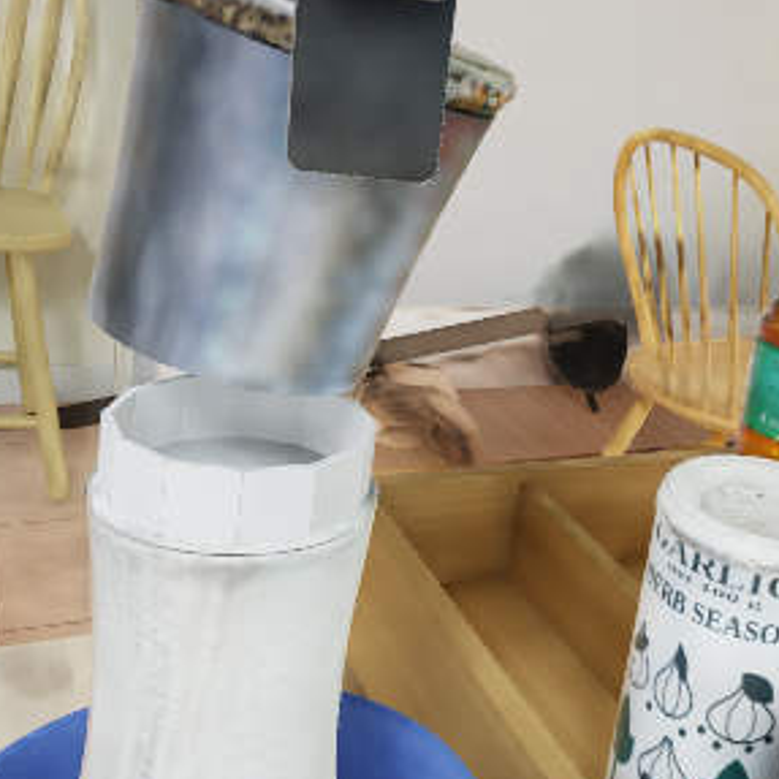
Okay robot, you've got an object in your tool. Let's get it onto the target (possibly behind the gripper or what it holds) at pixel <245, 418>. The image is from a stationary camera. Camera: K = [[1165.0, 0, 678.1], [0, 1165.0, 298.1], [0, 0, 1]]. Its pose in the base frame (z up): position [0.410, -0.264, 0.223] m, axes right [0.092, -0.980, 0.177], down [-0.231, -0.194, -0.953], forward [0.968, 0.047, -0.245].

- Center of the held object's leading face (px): x=230, y=339
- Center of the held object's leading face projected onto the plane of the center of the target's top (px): x=226, y=386
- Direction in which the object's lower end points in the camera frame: [-0.37, 0.92, 0.15]
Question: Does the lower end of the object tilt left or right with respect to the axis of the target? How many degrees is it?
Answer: Left, 12.3°
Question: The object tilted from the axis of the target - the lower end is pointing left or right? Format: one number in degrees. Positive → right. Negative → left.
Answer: -12.3
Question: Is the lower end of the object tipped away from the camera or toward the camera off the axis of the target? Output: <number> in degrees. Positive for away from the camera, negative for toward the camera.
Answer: -1.0
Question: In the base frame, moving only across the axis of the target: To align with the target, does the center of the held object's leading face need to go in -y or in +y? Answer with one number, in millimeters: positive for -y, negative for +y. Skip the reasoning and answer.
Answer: 9
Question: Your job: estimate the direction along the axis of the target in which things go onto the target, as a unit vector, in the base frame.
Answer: [0.00, 0.00, -1.00]
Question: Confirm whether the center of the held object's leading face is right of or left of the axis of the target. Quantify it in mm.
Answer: Left, 4 mm
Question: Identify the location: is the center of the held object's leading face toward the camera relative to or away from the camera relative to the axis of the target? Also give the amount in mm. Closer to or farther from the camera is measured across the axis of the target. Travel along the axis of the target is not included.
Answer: Away, 15 mm
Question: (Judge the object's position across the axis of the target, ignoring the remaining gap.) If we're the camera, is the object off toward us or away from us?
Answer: away from us
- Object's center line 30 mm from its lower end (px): x=283, y=183
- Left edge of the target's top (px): x=102, y=411
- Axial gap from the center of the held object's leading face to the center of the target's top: 9 mm
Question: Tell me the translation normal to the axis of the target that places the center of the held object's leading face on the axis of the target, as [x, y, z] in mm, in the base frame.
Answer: [-12.0, -9.1, 0.0]
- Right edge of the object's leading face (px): x=362, y=374
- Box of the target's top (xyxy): [101, 372, 375, 472]
